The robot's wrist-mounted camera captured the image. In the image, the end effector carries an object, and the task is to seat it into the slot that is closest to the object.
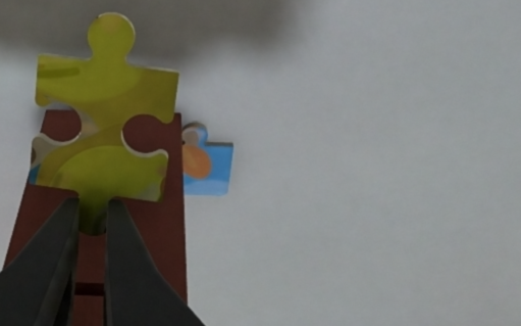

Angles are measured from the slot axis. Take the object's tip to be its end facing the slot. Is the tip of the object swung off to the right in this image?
No.
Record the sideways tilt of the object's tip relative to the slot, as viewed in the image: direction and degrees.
Left, 11°
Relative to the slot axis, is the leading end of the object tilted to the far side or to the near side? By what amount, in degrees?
near side, 22°
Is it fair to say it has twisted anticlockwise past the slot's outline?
No
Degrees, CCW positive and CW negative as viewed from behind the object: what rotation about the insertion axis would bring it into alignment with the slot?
3°
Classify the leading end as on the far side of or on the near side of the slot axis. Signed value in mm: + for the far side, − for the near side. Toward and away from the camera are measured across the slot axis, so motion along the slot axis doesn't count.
-1.8
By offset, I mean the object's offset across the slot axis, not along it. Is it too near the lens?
Yes
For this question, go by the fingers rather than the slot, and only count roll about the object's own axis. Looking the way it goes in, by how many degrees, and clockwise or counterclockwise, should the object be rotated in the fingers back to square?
It should be rotated 5° counterclockwise back to square.
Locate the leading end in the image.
(91, 233)
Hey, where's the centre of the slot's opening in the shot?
(97, 289)
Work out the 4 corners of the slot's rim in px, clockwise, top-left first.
(39, 280), (156, 285), (156, 298), (37, 293)
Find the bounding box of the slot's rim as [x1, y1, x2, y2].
[37, 280, 156, 298]
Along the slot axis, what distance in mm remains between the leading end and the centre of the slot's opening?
27.9 mm
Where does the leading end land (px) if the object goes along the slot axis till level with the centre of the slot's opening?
(98, 296)
